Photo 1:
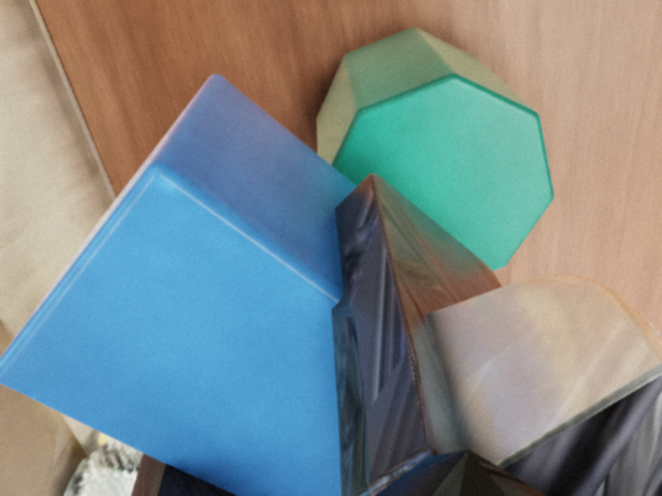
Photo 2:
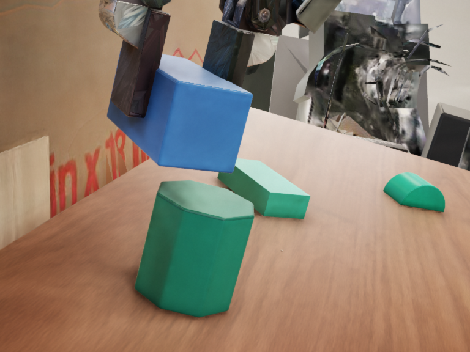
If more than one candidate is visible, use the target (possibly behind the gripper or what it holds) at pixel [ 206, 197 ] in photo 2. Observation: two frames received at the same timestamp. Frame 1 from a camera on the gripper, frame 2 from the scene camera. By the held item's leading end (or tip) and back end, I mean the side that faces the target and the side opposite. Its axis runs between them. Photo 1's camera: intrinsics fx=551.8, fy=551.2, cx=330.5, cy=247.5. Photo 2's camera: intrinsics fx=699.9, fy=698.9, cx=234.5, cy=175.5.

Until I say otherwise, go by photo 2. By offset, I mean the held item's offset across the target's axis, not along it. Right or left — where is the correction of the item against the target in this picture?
Right

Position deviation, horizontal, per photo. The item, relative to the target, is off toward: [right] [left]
Left

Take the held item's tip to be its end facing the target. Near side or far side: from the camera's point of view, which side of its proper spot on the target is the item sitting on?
Far side

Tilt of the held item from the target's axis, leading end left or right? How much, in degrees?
0°

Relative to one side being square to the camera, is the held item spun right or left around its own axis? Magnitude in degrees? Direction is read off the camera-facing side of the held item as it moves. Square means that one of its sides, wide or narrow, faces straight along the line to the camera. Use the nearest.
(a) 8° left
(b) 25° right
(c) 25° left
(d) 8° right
b
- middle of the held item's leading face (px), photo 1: [324, 280]
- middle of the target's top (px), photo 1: [438, 198]
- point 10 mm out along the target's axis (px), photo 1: [451, 228]
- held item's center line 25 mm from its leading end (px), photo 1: [327, 411]
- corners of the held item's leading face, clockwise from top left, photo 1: [215, 67], [528, 324], [397, 421], [92, 229]
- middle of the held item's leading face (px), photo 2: [165, 143]
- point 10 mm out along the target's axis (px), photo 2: [213, 173]
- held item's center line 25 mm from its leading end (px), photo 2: [180, 79]
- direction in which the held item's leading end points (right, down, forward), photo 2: [-0.24, 0.94, 0.26]
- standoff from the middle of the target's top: 16 mm
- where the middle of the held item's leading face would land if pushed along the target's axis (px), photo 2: [156, 183]
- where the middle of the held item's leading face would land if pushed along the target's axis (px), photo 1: [322, 226]
